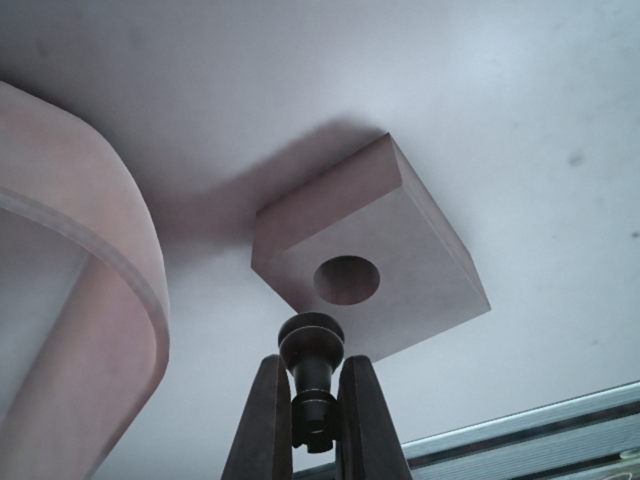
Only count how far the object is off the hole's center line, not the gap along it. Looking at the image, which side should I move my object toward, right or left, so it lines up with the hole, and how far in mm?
Right, 7 mm
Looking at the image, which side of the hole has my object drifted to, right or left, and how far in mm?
Left, 7 mm
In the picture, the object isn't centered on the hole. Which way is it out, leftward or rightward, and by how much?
Leftward, 7 mm
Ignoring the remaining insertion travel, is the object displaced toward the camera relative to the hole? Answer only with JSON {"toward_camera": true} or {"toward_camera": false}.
{"toward_camera": false}
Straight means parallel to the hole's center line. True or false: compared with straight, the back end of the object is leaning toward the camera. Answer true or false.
true
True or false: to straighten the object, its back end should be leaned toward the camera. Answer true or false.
false
